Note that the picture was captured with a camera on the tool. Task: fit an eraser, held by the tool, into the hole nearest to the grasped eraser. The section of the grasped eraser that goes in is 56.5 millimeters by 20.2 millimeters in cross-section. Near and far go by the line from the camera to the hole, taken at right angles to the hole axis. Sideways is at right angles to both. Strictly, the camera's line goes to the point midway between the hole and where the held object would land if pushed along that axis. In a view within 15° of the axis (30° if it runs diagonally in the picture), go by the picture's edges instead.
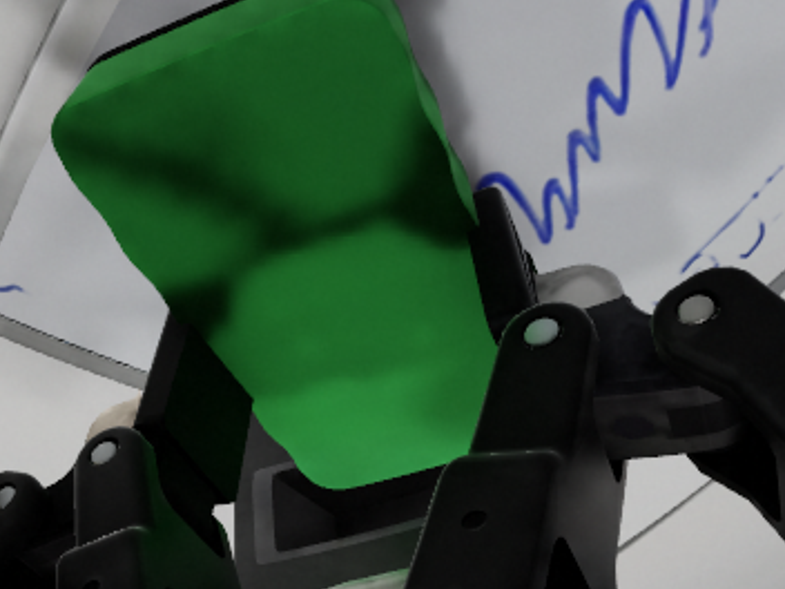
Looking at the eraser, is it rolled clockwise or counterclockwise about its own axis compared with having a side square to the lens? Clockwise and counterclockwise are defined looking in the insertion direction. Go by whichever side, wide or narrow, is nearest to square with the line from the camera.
clockwise
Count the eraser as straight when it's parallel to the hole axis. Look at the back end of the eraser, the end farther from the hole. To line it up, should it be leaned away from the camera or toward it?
Toward it
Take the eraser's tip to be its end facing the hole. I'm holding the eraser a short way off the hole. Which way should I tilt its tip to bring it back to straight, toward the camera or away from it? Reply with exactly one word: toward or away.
away
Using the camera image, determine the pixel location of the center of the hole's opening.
[379, 484]
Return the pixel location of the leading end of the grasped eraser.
[437, 432]
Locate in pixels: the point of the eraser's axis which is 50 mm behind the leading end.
[343, 285]
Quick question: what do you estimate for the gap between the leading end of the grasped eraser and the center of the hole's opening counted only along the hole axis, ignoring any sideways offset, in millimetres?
10 mm
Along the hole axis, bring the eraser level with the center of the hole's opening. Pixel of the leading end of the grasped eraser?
[453, 448]
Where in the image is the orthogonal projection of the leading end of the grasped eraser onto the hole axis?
[360, 470]
